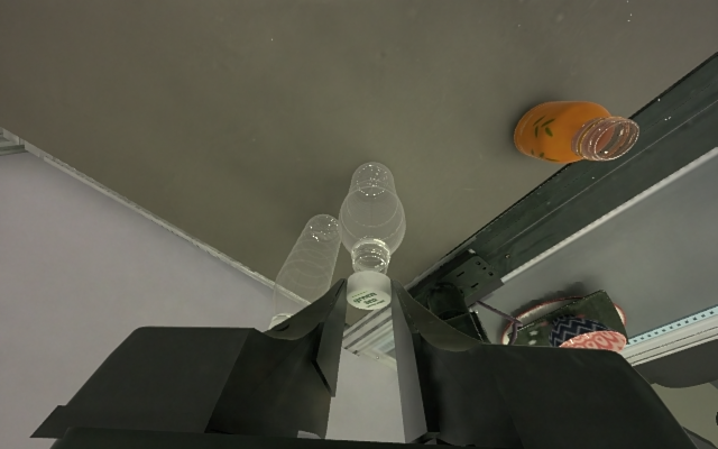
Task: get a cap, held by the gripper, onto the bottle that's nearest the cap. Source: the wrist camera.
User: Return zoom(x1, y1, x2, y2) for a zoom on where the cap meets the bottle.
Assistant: zoom(300, 230, 420, 350)
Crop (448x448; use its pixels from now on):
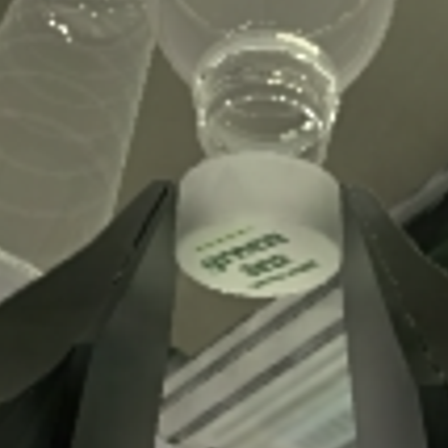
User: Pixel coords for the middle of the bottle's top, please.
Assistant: (264, 144)
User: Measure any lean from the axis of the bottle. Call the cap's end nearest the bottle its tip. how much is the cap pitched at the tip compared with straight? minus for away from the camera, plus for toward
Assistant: +15°
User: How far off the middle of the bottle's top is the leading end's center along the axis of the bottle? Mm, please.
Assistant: 12 mm
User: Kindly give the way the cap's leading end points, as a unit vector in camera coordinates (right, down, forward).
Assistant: [0.05, -0.69, 0.72]
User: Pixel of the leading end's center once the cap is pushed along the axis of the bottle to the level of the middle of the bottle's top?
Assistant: (260, 152)
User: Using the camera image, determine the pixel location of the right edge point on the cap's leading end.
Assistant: (341, 200)
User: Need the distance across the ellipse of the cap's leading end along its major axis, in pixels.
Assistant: 164 px
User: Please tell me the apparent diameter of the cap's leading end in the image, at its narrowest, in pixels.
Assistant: 87 px
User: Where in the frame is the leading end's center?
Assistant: (259, 197)
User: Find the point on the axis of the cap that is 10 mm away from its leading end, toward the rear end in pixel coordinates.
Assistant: (258, 247)
